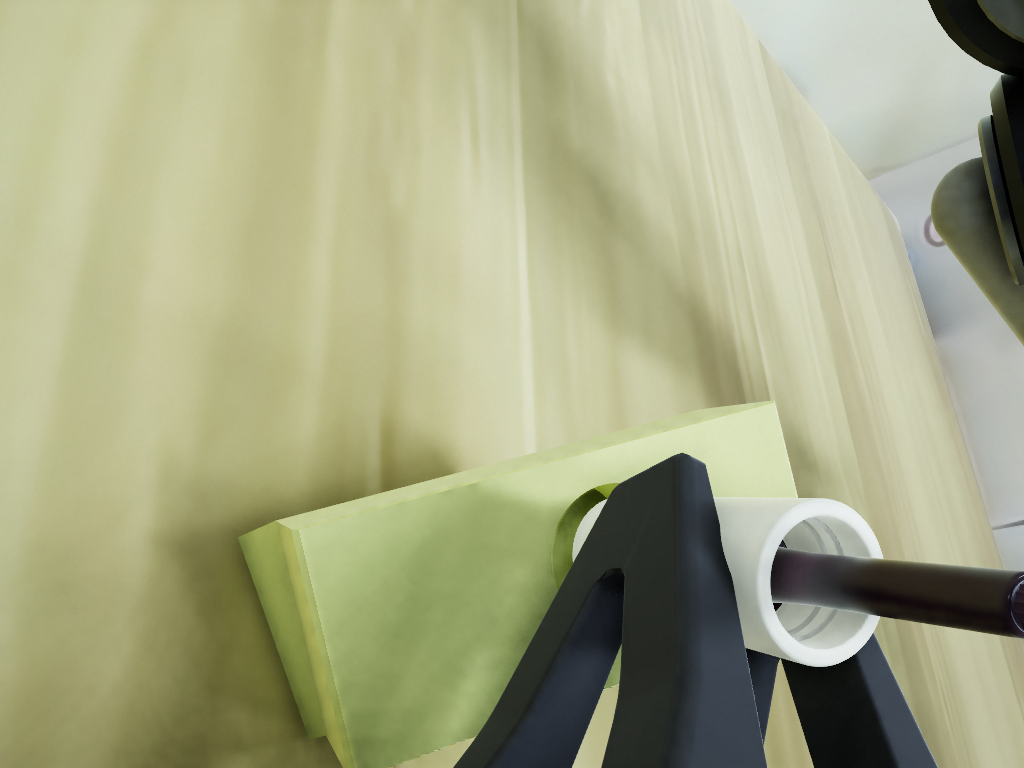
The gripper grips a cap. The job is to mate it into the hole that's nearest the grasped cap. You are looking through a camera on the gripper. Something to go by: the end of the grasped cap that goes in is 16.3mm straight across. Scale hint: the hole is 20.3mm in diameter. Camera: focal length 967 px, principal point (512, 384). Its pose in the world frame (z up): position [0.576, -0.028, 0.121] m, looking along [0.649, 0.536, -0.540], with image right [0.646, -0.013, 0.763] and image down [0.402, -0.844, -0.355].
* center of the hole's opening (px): (618, 555)
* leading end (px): (621, 552)
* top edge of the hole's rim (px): (630, 484)
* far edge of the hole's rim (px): (682, 567)
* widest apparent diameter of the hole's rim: 146 px
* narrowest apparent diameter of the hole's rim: 131 px
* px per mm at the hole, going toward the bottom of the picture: 7.2
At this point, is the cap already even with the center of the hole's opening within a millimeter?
yes
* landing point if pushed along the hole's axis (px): (618, 552)
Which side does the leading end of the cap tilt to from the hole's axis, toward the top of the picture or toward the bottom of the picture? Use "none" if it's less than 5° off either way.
none
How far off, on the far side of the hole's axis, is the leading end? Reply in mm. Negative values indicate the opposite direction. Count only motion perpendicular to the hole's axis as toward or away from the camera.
-0.1
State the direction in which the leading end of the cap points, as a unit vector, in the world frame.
[0.36, 0.42, -0.83]
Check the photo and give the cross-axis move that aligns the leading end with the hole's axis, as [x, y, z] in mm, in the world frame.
[0.2, -0.4, -0.1]
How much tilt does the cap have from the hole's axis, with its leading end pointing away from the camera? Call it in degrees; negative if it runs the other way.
-5
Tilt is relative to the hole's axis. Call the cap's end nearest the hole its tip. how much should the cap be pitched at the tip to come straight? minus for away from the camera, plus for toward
-5°
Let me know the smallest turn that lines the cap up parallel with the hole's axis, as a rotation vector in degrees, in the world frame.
[2, -5, -2]
